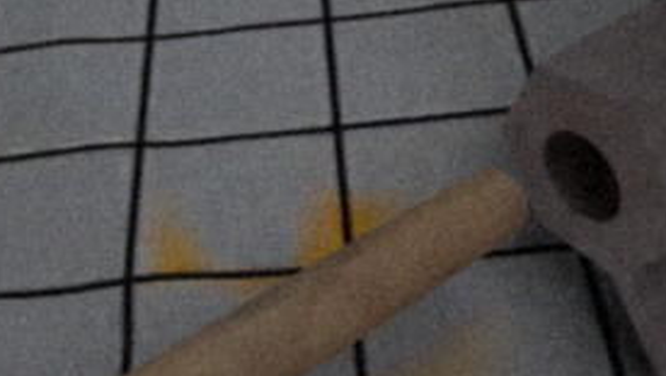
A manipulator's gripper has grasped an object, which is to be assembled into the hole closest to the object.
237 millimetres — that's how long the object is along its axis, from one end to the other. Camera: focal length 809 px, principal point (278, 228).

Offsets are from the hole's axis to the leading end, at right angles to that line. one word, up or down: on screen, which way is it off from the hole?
up
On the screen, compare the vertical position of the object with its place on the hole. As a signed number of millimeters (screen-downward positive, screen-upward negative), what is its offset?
-3 mm
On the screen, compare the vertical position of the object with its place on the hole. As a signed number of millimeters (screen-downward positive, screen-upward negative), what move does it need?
+3 mm
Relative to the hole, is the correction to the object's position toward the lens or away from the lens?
Away from the lens
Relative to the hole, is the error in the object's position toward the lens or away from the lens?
Toward the lens
